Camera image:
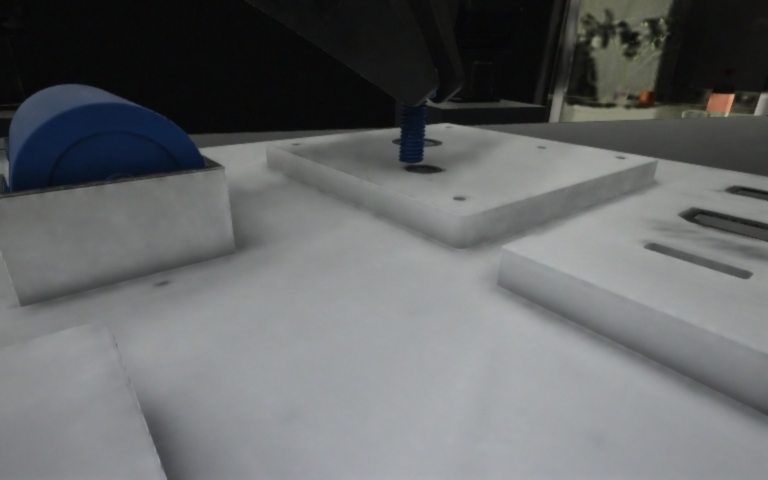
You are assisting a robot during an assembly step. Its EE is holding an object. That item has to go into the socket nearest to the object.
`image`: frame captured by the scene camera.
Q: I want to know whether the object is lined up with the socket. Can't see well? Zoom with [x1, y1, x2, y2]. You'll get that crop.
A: [370, 80, 470, 180]
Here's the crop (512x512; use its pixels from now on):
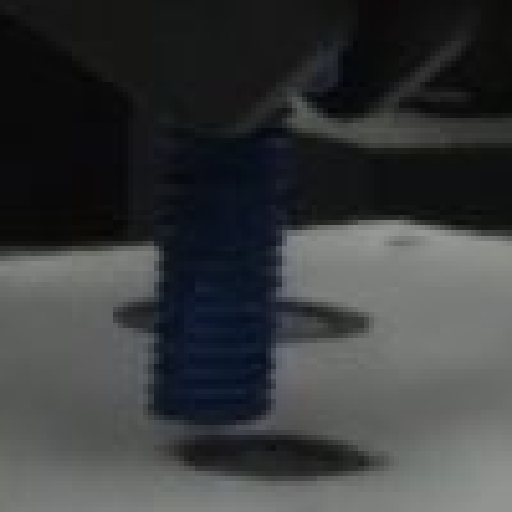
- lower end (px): (209, 412)
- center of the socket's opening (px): (272, 455)
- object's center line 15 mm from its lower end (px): (224, 170)
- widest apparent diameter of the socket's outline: 136 px
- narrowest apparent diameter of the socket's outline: 32 px
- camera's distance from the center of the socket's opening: 14.5 cm
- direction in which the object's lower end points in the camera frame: [-0.04, 0.92, 0.38]
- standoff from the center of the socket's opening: 2.5 mm
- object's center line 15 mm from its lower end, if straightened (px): (220, 170)
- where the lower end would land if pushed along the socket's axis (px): (207, 451)
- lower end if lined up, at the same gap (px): (275, 416)
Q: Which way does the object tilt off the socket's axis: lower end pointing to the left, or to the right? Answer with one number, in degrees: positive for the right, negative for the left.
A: -1
